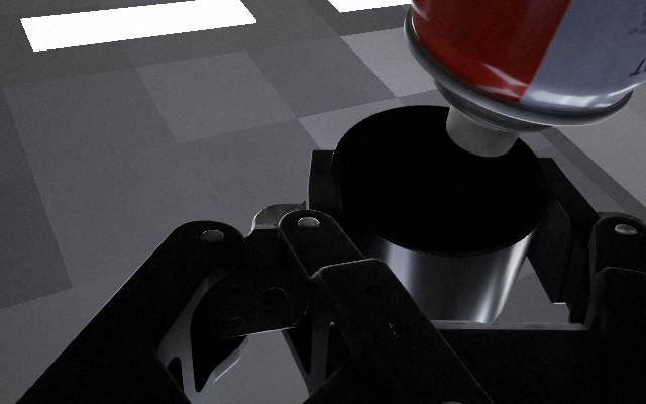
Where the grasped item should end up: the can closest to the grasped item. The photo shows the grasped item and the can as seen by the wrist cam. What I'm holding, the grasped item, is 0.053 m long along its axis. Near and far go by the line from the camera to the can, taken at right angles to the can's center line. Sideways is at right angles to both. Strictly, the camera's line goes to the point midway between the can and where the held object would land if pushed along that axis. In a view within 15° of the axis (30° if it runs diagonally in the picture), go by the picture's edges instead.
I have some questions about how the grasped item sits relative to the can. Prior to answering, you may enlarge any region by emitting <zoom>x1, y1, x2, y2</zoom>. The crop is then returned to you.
<zoom>270, 30, 620, 380</zoom>
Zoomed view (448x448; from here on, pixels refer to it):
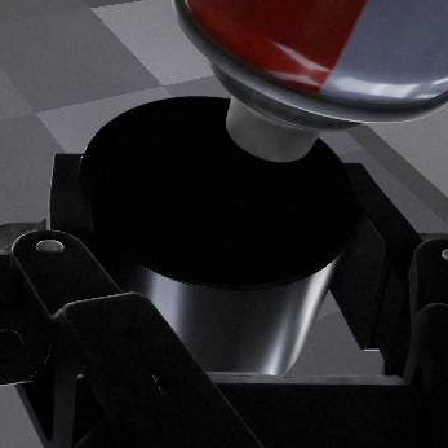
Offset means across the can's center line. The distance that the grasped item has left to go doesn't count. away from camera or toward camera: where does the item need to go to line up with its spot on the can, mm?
away from camera, 9.3 mm
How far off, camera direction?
9.3 mm too close to the camera.
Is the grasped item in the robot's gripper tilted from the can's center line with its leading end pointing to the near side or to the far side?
near side
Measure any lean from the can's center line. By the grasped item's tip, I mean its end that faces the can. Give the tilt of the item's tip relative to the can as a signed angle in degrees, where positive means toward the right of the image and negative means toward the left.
-7°
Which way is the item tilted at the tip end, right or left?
Left
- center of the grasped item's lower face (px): [216, 180]
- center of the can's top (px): [266, 135]
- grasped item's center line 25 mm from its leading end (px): [198, 266]
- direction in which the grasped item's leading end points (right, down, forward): [0.03, -0.69, -0.72]
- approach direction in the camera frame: [0.17, -0.69, -0.70]
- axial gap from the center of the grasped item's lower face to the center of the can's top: 7.3 mm
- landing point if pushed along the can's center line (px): [228, 151]
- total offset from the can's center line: 10.7 mm
